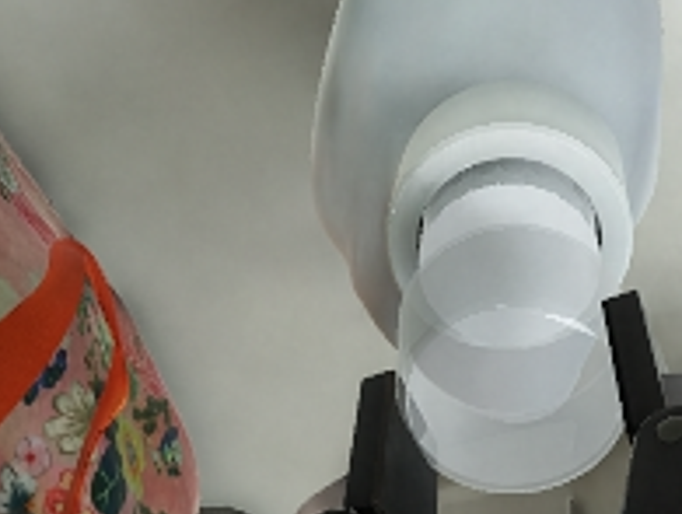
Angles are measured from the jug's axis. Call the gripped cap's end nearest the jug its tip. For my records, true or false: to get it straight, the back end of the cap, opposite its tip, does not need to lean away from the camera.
True
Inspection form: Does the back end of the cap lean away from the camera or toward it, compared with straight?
The back end leans 3° away from the camera.
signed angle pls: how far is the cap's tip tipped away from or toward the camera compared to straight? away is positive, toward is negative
-3°
